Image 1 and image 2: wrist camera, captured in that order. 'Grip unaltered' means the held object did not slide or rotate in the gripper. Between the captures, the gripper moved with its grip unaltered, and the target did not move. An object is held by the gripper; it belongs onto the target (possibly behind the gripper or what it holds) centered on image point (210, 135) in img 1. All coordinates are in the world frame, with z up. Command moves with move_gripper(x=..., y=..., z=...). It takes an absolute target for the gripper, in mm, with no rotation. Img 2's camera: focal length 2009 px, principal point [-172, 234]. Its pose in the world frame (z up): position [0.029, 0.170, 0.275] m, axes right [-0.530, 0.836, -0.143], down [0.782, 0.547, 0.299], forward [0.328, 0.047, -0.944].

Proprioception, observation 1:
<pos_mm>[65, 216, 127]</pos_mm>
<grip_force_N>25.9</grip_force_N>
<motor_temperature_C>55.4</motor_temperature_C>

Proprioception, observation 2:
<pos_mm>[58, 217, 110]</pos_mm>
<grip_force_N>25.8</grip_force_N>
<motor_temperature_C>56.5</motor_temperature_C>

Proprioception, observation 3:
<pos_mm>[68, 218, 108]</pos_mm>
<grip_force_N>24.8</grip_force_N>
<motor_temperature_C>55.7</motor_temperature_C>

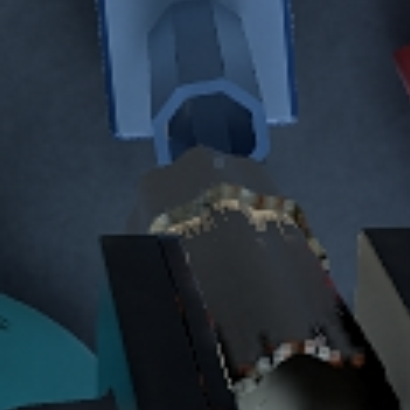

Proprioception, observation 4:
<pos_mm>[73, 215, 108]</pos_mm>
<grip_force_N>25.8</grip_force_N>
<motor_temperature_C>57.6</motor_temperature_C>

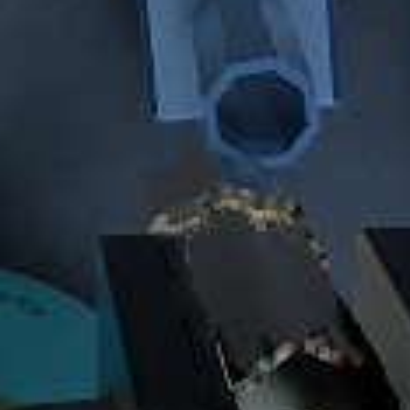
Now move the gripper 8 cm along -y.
move_gripper(x=73, y=135, z=108)
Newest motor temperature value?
57.6 C
